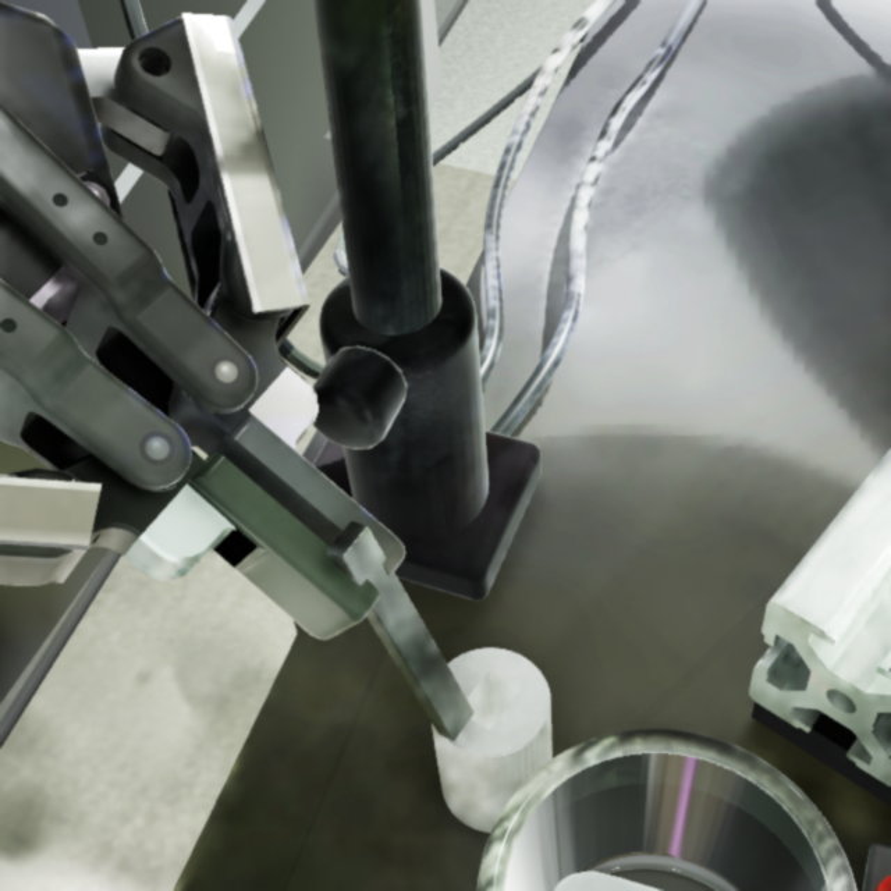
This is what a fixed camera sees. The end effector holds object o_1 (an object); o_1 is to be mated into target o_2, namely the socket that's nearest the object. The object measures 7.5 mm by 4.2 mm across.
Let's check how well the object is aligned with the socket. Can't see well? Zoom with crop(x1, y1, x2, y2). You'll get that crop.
crop(360, 620, 560, 820)
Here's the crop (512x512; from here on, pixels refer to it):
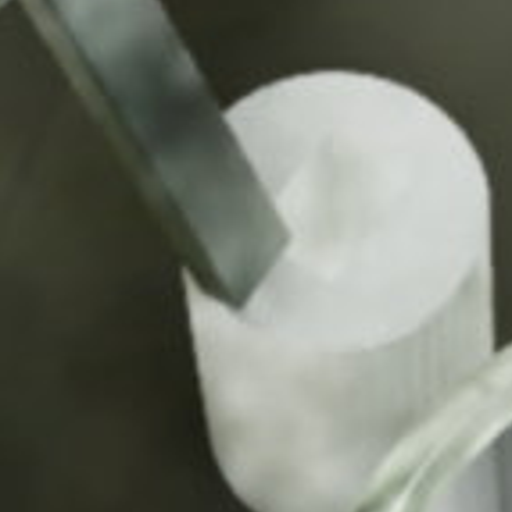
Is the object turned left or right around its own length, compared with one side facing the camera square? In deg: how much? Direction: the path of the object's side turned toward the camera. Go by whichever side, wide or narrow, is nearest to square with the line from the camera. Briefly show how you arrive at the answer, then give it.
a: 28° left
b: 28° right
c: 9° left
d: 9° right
Across its leading end, its midline runs from [221, 305] to [275, 228]
Square to the camera, that would run from [206, 292] to [290, 241]
So it's rolled about 28° right
Final answer: b
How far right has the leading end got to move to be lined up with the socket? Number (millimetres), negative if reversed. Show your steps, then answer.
Leading end at [248, 266], socket at [331, 205]
Gap along the axis ≈ 3.6 mm
Pushed straight in, it lands at [251, 289]
Its miss has a component of 88.9 px left
Scale that way ≈ 12.85 px/mm
Offset = 88.9 / 12.85 = 6.9 mm
Final answer: 6.9
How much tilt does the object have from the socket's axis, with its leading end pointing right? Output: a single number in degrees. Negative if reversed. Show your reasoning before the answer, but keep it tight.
Leading end at [248, 266]
30 mm back along its center line: [111, 38]
If it were straight, that would be at [221, 63]
The difference has a component of 108.2 px left
At about 14.22 px/mm, that's 108.2 / 14.22 = 7.6 mm
Its upper end leans asin(7.6 / 30) = 15° that way, so its leading end points right
Final answer: 15
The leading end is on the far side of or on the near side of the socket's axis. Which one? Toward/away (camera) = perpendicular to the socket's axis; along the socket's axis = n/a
near side
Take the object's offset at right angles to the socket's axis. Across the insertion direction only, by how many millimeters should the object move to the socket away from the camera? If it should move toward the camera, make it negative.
+6.5 mm
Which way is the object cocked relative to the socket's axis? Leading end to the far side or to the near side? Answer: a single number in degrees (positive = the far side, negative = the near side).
-8
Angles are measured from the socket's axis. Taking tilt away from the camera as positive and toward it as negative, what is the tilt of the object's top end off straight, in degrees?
+8°
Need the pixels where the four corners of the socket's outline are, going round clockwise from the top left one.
[330, 129], [413, 177], [332, 284], [248, 233]
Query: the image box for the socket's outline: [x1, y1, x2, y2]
[248, 129, 413, 284]
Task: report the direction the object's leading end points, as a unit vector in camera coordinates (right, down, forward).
[0.33, 0.68, 0.66]
